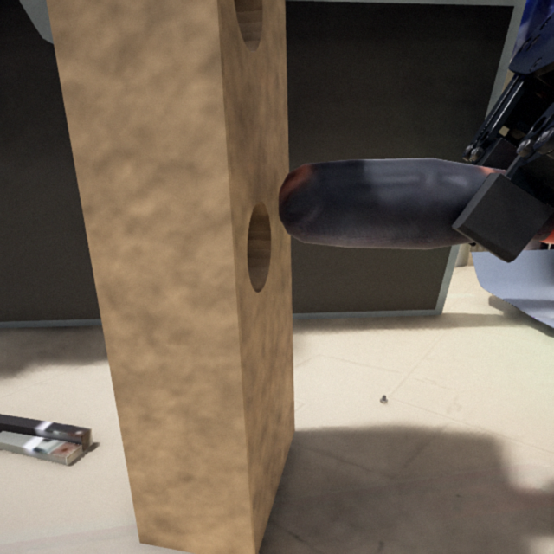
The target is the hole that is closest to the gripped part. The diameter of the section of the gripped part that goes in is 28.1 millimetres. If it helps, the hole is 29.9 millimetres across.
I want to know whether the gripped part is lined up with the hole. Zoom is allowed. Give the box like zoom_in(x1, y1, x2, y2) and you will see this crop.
zoom_in(180, 10, 520, 350)
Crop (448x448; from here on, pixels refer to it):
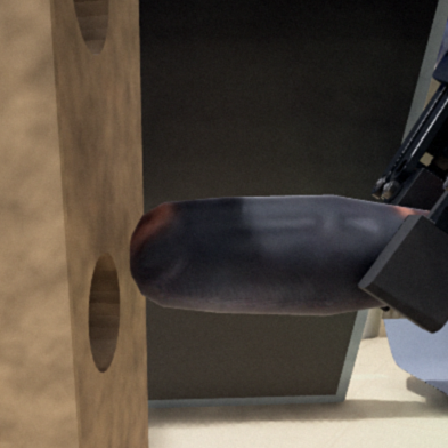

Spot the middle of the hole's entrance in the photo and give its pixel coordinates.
[105, 312]

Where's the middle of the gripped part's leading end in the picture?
[129, 255]

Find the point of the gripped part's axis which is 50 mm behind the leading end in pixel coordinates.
[337, 256]

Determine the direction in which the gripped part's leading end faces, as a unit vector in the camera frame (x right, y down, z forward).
[-0.99, -0.02, 0.10]

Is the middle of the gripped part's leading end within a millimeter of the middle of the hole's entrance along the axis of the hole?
No

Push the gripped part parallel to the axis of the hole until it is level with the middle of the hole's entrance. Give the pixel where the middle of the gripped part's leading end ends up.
[109, 254]

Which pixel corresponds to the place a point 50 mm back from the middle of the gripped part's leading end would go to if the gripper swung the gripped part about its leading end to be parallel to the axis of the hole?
[342, 257]

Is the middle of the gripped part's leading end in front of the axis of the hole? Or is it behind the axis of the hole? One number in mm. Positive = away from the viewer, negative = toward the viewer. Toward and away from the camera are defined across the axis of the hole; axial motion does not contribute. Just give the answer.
+2.8

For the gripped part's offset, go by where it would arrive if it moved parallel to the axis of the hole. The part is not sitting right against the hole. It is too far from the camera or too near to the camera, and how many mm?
Too far from the camera, by 2.8 mm.

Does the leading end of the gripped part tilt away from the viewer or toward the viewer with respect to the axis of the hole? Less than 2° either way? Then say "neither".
Toward

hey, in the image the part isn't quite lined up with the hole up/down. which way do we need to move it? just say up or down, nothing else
down

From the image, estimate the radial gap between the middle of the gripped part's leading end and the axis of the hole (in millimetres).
14.5 mm
